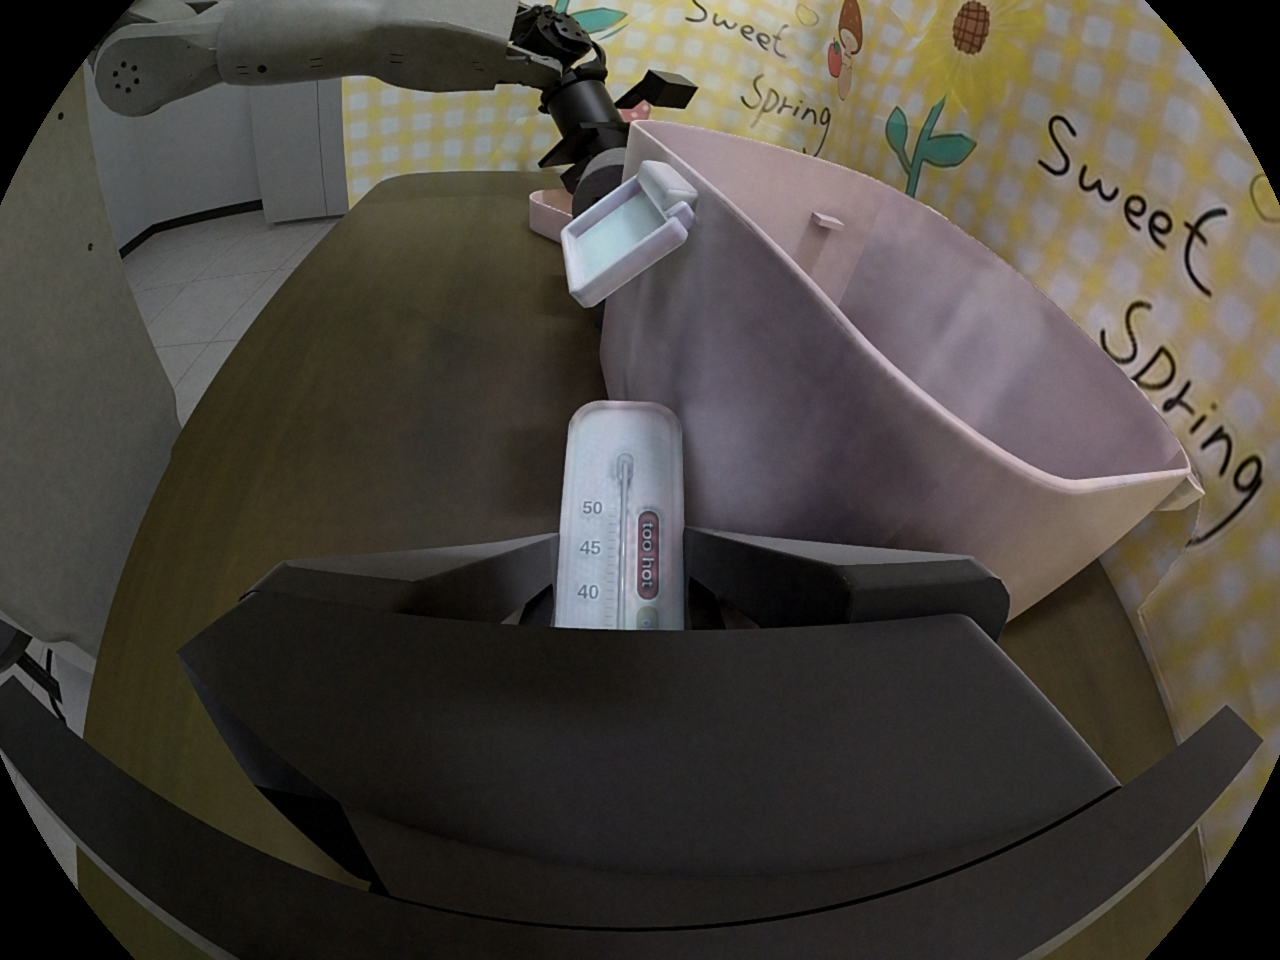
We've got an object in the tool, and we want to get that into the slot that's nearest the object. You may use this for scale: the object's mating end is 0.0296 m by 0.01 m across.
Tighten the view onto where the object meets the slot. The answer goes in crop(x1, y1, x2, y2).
crop(280, 90, 970, 780)
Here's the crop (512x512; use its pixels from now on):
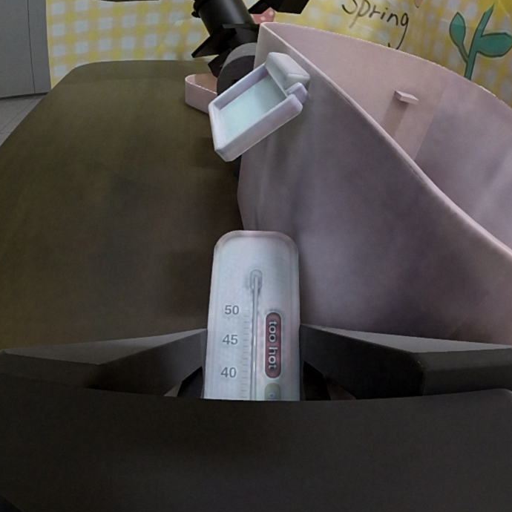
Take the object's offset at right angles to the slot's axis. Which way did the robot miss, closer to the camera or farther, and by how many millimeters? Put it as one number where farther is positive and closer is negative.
+8.5 mm
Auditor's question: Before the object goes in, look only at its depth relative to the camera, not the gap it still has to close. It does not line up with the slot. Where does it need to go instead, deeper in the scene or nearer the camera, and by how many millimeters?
Nearer the camera, 8.5 mm
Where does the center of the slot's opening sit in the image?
[252, 88]
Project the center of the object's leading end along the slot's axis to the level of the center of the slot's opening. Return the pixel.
[260, 99]
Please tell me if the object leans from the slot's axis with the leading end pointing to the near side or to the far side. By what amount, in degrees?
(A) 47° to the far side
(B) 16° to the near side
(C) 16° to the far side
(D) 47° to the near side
B
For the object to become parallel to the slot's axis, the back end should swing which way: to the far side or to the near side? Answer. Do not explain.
near side
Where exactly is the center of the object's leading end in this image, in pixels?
[256, 236]
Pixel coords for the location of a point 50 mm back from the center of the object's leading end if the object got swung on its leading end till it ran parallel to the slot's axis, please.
[254, 355]
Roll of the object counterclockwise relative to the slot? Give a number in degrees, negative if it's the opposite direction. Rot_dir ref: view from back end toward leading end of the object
7
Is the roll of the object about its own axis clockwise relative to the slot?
no
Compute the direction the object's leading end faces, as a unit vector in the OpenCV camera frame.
[0.01, -0.91, 0.42]
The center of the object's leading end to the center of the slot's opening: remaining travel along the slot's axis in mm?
Can't tell exactly from this far: probably 146 to 174 mm. A closer look would help.
